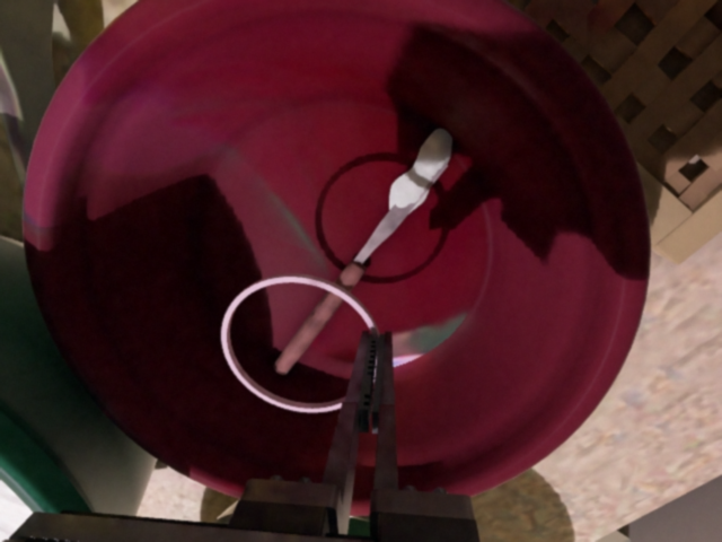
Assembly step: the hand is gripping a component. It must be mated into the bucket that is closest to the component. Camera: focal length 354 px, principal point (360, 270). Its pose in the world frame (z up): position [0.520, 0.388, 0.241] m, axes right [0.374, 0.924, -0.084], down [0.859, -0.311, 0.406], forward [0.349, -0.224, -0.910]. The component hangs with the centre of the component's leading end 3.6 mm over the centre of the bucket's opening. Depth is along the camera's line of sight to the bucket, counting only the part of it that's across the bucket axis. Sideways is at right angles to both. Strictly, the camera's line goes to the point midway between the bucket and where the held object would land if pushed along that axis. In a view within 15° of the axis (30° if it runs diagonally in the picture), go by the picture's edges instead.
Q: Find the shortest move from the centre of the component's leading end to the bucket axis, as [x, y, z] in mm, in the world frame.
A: [-8.2, 12.0, 0.0]

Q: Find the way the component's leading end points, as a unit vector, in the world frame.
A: [0.01, 0.01, -1.00]

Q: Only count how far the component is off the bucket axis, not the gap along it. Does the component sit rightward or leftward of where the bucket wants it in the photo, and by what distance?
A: Leftward, 3 mm

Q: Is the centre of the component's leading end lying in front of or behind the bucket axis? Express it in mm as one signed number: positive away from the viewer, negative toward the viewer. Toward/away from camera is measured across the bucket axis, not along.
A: 14

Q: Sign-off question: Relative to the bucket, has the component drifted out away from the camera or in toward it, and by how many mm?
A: Out away from the camera, 14 mm

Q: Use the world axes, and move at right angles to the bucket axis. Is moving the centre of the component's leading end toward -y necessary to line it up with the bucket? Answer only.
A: no

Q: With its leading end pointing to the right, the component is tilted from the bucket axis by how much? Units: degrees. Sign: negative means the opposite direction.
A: 1

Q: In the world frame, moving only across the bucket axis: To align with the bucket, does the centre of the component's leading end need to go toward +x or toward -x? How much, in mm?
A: 8 mm -x

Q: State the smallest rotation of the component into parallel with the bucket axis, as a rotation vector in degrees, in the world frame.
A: [-1, 1, 0]

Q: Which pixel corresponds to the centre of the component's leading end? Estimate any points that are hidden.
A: (302, 346)

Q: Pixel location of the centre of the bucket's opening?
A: (316, 324)

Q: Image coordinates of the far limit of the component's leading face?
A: (281, 401)

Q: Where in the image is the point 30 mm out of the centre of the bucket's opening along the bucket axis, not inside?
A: (303, 359)

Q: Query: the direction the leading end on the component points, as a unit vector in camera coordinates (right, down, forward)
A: [0.10, -0.40, 0.91]

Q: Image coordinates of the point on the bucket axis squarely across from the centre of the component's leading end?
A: (315, 327)

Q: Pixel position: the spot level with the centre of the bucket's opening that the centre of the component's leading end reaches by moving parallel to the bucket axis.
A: (303, 342)

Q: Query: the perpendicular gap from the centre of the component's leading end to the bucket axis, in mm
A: 15
